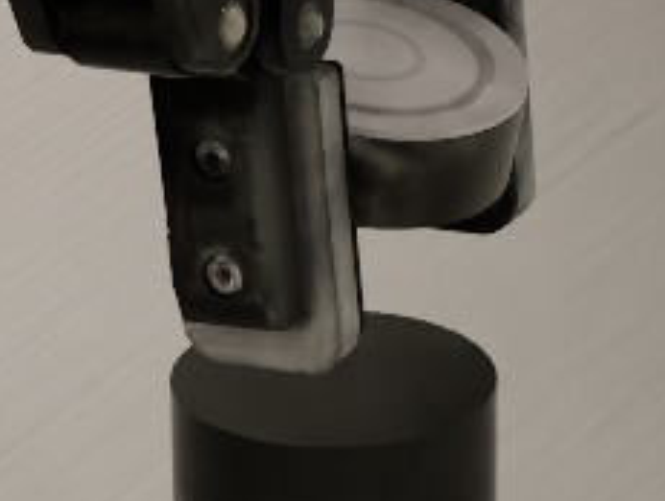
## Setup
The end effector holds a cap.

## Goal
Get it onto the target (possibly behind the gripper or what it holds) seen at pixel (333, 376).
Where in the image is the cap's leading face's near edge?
(341, 225)

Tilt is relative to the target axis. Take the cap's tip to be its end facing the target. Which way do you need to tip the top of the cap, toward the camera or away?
away

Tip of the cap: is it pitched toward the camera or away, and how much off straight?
Away, 6°

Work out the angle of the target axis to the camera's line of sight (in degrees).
65°

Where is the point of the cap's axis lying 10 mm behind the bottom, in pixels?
(359, 70)

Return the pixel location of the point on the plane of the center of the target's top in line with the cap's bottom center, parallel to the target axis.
(346, 378)

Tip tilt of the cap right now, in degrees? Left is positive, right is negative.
+11°

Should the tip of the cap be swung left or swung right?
It should be swung right.

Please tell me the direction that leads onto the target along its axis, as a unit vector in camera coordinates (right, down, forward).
[0.03, 0.90, 0.43]

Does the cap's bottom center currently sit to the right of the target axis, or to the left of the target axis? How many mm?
Right, 1.6 mm

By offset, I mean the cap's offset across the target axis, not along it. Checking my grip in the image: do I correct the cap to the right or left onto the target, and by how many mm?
Left, 1.6 mm

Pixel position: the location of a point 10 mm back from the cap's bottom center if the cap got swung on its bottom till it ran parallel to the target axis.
(343, 65)

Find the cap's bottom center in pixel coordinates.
(344, 143)
